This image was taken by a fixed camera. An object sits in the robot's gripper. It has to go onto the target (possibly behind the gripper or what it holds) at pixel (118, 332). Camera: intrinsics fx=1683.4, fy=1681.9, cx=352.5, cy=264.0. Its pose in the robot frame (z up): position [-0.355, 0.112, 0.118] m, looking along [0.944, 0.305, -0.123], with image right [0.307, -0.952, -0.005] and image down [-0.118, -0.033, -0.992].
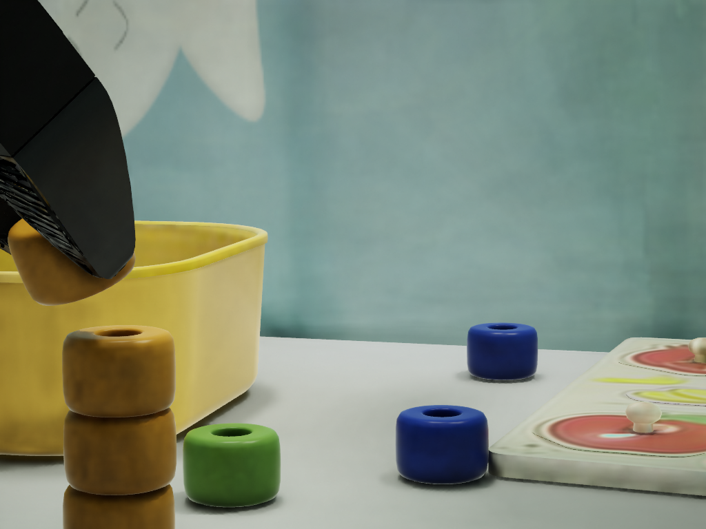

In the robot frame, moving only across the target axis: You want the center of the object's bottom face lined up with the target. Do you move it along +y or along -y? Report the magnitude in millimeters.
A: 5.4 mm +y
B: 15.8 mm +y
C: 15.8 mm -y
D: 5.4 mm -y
D
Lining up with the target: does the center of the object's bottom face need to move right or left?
Right
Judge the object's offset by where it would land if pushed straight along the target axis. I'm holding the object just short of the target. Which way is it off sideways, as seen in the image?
Left.
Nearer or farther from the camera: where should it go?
farther
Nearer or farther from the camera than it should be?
nearer
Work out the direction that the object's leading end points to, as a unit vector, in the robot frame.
[0.31, -0.22, -0.93]
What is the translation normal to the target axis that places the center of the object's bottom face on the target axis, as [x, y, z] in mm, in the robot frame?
[6.2, -5.4, 0.0]
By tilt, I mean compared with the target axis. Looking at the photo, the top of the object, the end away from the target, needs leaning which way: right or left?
right
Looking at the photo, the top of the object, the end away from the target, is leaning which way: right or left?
left
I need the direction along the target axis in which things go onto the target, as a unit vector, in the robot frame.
[0.00, 0.00, -1.00]
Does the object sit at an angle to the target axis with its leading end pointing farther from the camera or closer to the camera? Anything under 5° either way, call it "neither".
Farther
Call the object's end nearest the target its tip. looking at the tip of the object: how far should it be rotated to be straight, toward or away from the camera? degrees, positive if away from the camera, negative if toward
-11°
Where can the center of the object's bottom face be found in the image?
[86, 283]
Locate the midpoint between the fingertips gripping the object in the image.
[88, 265]
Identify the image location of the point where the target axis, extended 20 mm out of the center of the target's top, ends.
[116, 252]
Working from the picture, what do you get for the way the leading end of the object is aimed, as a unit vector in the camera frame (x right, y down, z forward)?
[0.31, 0.89, 0.34]
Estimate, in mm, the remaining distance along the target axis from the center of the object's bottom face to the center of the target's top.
12.9 mm
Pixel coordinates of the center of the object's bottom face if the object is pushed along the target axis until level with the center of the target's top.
[87, 335]
